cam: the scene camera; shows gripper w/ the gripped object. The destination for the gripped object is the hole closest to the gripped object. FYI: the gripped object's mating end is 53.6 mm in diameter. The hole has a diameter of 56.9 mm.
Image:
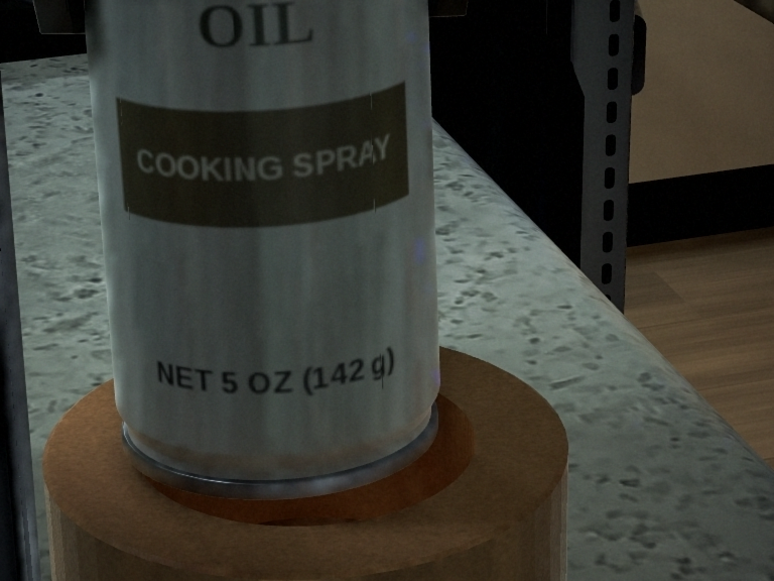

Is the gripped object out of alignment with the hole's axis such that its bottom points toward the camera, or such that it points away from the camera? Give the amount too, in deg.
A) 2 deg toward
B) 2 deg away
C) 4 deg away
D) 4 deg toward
D

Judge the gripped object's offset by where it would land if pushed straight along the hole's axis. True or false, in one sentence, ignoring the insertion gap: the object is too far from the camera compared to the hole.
False, it is not too far from the camera.

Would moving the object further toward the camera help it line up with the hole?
No

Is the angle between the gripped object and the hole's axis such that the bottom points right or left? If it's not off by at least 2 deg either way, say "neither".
neither

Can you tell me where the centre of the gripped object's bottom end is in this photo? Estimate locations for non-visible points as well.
(280, 432)

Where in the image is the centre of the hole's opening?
(305, 441)

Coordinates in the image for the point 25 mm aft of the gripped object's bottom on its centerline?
(272, 292)

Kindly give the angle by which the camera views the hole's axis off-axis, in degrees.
62 deg

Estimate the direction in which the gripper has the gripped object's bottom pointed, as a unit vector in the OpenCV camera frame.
[0.04, 0.93, 0.36]

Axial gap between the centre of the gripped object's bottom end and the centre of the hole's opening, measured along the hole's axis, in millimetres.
2.4 mm

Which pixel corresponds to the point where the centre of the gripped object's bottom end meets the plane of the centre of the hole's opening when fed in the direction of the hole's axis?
(281, 445)

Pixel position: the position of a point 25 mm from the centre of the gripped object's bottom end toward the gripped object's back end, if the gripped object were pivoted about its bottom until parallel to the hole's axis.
(275, 295)
